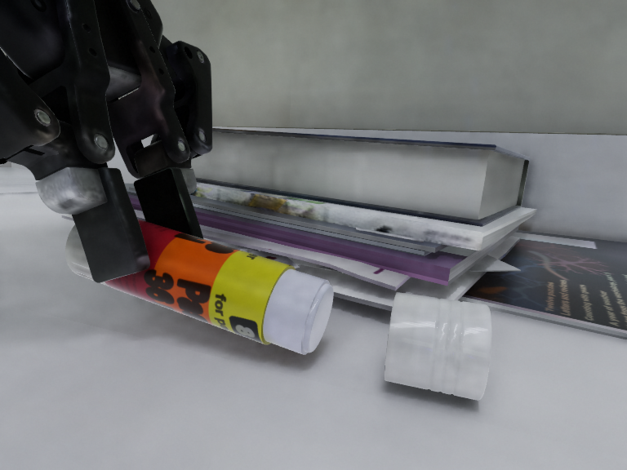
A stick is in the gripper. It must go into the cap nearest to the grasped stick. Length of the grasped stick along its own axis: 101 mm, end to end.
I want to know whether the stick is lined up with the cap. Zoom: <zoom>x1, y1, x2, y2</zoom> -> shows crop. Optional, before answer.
<zoom>150, 120, 500, 470</zoom>
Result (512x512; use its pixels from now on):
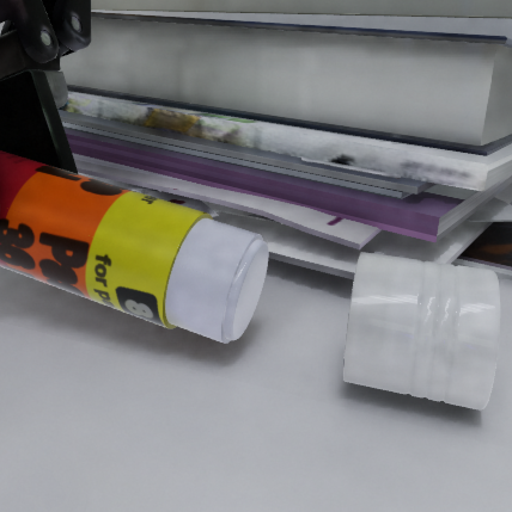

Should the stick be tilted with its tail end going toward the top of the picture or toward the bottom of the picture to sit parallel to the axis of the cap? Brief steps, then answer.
Leading end at (251, 291)
50 mm back along its center line: (73, 231)
If it were straight, that would be at (66, 259)
The difference has a component of 28.7 px toward the top of the picture
At about 3.9 px/mm, that's 28.7 / 3.9 = 7.4 mm
Its tail end leans asin(7.4 / 50) = 9° that way, so its leading end points toward the bottom of the picture
Answer: Down

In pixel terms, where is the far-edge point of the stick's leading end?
(261, 292)

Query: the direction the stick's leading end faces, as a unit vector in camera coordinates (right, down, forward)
[0.92, 0.26, -0.28]

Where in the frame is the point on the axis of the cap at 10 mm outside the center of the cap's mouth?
(309, 307)

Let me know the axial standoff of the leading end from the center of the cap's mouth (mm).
23.9 mm

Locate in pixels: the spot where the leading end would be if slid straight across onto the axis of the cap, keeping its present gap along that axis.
(251, 297)

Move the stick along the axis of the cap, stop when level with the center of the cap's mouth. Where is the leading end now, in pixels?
(353, 308)
